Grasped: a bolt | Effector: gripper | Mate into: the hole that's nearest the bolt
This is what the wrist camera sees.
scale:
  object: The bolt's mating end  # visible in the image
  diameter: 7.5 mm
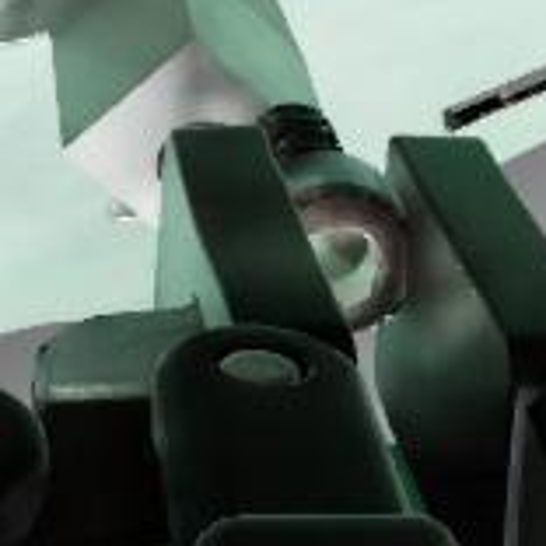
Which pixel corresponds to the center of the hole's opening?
x=205, y=163
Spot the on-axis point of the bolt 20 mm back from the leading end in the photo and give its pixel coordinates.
x=329, y=244
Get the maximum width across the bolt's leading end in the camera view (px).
91 px
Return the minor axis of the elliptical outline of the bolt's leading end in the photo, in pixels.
85 px
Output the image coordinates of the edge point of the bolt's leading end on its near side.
x=281, y=104
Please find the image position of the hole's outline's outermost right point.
x=254, y=152
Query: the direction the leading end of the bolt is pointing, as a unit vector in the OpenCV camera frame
[0.02, -0.22, 0.98]
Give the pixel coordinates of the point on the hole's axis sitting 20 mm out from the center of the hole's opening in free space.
x=235, y=303
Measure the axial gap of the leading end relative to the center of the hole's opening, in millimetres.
1 mm
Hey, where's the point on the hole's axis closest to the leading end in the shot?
x=206, y=168
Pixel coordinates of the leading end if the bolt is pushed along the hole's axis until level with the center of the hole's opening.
x=290, y=140
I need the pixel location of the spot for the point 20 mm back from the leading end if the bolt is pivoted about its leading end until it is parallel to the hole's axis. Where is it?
x=332, y=284
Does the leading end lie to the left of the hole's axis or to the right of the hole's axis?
right
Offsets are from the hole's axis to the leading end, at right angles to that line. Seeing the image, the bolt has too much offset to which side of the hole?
The right
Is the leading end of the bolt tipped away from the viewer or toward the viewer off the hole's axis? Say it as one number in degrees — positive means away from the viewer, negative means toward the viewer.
+9.7
